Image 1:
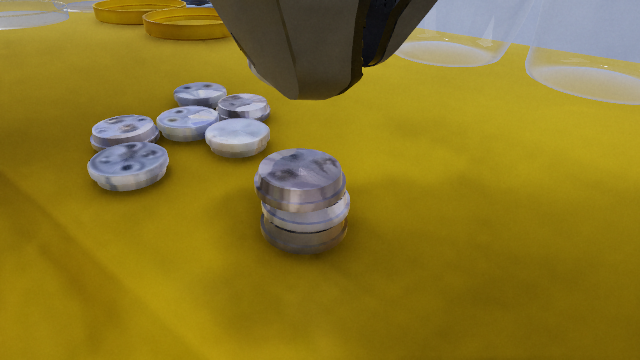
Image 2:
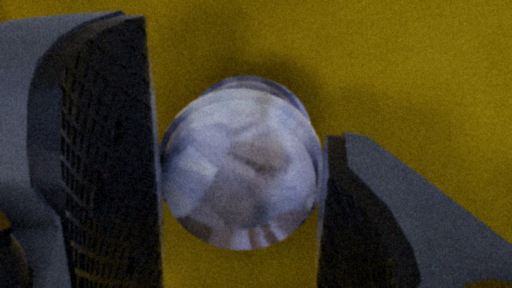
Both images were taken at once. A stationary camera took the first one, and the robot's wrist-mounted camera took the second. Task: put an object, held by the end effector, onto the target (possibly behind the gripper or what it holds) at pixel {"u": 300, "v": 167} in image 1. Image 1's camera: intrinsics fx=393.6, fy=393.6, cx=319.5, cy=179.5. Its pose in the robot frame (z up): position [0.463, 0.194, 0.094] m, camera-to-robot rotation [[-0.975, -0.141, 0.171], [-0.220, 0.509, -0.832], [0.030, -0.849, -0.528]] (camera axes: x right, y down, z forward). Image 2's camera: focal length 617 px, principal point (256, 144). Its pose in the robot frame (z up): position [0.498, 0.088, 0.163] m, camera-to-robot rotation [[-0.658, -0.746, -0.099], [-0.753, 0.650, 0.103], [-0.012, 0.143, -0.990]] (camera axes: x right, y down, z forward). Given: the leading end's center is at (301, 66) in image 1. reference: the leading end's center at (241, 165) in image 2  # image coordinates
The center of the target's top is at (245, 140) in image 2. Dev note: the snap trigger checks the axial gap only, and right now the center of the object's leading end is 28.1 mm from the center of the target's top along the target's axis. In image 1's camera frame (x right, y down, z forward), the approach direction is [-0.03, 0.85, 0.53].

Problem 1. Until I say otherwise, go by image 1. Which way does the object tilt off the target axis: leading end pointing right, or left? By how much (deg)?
6 degrees left
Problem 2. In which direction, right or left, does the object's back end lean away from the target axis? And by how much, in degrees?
6 degrees right
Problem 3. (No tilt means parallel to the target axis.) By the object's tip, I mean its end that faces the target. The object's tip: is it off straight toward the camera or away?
Away, by 14°.
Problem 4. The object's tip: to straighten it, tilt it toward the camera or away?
Toward, by 14°.
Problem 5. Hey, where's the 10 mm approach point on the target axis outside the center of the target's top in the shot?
(300, 134)
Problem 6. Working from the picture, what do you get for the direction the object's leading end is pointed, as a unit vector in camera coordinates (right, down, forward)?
[-0.15, 0.69, 0.71]
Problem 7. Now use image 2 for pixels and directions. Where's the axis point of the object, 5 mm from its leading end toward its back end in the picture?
(239, 179)
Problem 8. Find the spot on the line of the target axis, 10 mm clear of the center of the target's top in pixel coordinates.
(243, 148)
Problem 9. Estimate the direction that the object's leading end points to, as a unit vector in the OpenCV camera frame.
[0.06, -0.40, 0.92]
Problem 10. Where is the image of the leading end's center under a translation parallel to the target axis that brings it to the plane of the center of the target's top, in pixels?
(246, 141)
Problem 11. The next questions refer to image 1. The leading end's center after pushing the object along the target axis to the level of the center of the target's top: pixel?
(301, 167)
